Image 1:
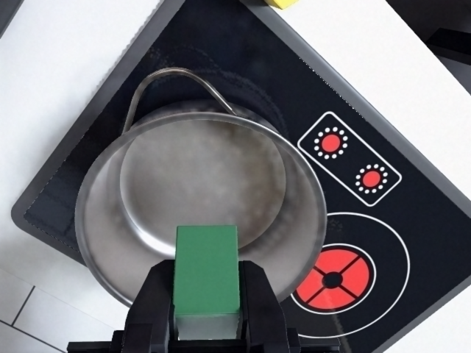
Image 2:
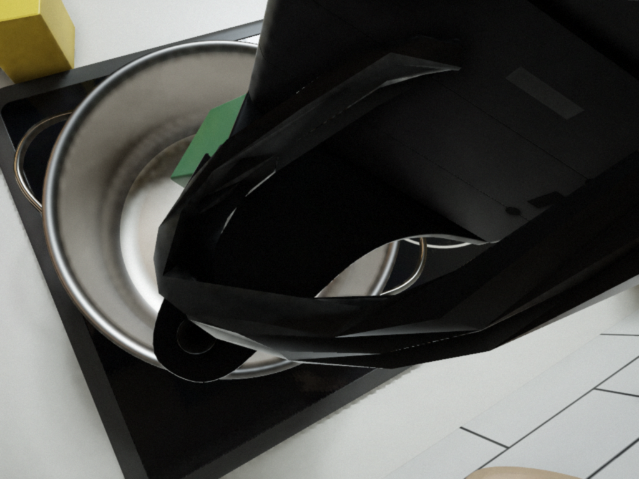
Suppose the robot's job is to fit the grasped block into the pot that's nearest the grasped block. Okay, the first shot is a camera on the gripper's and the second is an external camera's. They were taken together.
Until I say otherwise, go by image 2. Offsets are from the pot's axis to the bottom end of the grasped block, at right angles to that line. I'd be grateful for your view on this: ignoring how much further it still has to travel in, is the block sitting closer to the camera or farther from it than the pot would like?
farther

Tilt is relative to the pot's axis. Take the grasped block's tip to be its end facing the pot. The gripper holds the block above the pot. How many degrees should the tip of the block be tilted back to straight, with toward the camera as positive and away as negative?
+13°

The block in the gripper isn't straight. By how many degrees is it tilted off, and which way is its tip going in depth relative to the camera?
13°, tip away from the camera

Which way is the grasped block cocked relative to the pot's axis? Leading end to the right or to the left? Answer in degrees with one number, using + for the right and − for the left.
-27

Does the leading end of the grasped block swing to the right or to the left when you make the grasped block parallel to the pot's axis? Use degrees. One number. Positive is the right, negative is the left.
27

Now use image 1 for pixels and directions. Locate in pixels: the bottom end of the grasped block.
(207, 244)

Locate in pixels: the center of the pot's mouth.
(203, 233)

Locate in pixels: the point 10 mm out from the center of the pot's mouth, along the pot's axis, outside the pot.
(203, 244)

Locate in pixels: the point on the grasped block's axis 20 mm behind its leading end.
(207, 286)

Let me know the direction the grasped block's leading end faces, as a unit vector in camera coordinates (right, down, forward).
[-0.03, -0.82, 0.57]

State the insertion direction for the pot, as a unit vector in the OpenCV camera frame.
[-0.06, -0.42, 0.90]

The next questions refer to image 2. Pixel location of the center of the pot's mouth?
(238, 195)

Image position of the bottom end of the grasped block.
(240, 178)

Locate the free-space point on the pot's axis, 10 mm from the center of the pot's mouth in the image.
(239, 185)

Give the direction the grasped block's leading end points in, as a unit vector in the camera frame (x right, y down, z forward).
[-0.62, -0.05, 0.78]

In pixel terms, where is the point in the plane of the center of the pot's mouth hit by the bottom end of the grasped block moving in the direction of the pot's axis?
(239, 189)

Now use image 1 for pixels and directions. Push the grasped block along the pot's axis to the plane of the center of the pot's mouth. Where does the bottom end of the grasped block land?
(207, 231)
